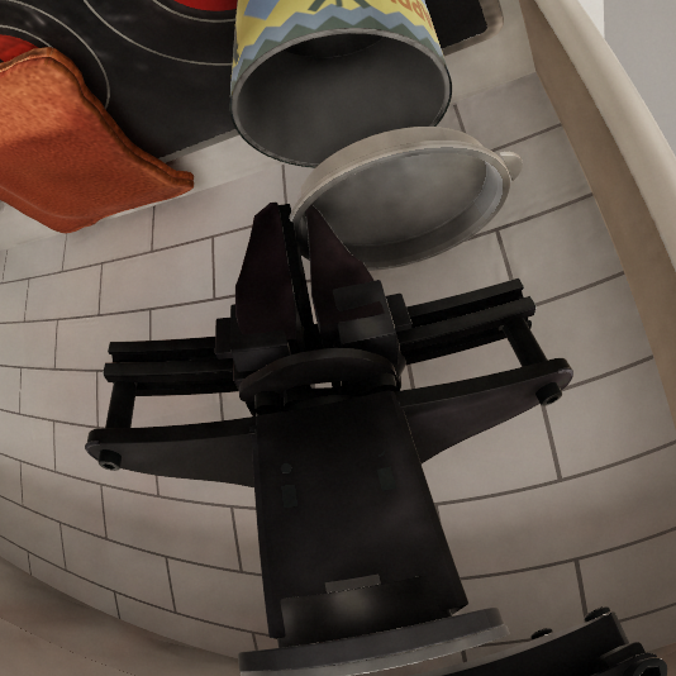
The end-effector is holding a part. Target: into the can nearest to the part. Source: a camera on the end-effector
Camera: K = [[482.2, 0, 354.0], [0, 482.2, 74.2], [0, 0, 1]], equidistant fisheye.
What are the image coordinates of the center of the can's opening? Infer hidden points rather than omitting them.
(342, 110)
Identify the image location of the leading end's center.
(395, 192)
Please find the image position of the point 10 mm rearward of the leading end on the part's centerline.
(403, 221)
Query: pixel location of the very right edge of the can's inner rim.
(446, 92)
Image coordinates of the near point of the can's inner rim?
(326, 35)
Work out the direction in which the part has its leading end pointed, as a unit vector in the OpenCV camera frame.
[-0.19, -0.66, 0.73]
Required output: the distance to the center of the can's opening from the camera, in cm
13.6 cm
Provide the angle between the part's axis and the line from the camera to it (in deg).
58
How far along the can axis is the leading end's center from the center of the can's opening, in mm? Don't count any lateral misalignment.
18 mm
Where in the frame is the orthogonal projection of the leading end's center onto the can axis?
(350, 165)
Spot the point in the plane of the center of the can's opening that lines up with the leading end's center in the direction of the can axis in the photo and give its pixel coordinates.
(385, 141)
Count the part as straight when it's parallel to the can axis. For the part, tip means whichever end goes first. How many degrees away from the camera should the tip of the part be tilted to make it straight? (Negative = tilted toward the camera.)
-6°
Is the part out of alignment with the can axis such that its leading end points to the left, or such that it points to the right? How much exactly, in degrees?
5° left
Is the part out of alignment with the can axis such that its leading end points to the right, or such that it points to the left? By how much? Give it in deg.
5° left
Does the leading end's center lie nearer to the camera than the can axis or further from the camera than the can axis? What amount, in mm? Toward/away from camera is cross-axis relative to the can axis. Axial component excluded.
20 mm further
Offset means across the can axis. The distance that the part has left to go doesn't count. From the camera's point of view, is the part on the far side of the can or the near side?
The far side
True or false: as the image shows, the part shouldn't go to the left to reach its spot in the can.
False
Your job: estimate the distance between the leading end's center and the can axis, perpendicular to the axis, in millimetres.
23
